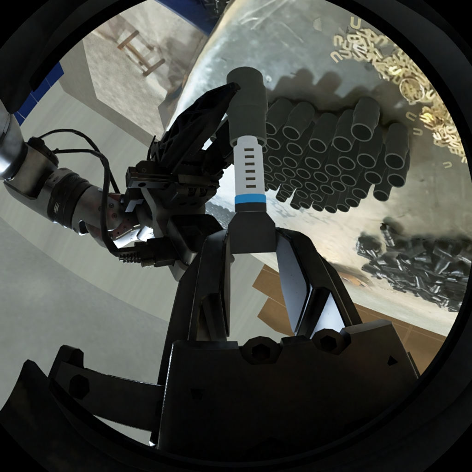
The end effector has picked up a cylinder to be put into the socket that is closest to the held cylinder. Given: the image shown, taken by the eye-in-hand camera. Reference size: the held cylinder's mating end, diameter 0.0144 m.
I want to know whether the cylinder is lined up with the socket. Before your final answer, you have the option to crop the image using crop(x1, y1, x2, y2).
crop(170, 90, 320, 240)
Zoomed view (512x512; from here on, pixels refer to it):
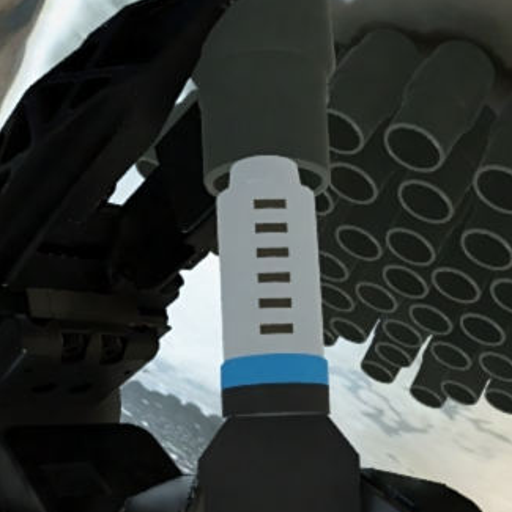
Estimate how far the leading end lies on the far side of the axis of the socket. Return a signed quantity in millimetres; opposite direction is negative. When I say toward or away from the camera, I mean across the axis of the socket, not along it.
-10.7
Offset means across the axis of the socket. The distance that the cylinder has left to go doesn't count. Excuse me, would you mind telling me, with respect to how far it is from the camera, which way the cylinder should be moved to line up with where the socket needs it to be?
Farther from the camera
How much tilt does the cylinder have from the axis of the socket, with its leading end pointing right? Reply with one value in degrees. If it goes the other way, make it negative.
-0.4
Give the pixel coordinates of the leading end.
(263, 168)
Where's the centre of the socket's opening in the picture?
(267, 185)
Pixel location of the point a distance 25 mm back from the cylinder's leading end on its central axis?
(272, 326)
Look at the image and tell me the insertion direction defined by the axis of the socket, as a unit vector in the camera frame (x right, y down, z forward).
[-0.03, -1.00, -0.06]
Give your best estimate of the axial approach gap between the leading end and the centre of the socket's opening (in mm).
1.3
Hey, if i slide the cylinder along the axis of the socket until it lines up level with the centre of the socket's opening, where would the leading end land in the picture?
(263, 160)
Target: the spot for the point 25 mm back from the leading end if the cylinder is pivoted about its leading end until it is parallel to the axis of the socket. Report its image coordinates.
(271, 327)
